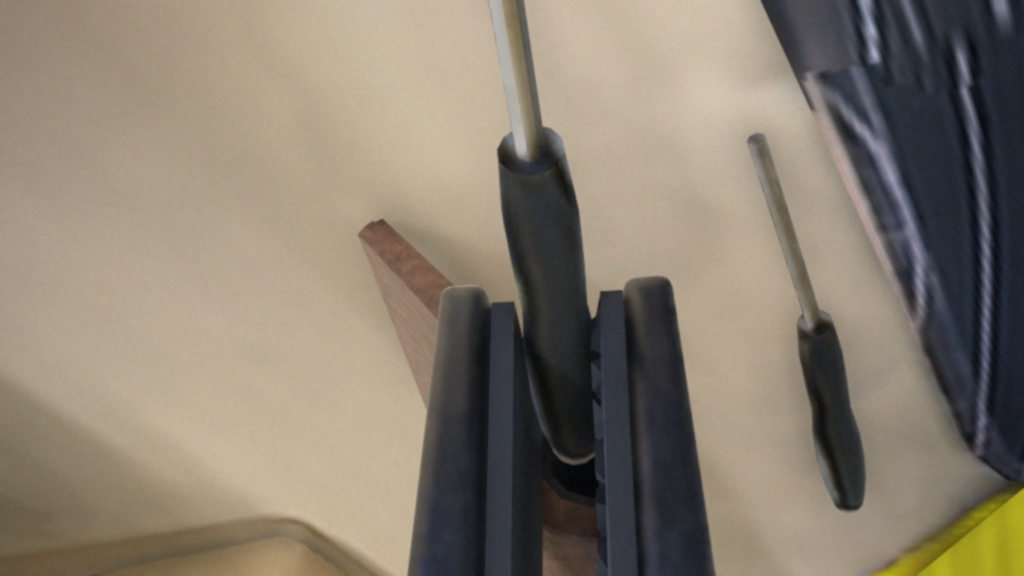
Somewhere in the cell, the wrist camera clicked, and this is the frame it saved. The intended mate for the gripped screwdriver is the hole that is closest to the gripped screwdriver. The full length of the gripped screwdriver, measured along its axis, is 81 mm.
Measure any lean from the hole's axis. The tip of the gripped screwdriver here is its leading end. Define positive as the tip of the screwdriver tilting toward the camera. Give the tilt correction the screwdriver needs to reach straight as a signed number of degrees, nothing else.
5.9
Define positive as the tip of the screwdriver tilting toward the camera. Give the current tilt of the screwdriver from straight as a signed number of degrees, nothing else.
-5.9
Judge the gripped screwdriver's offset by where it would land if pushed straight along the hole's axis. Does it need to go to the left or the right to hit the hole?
right
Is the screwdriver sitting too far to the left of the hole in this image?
Yes
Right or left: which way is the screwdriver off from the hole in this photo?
It's off to the left.
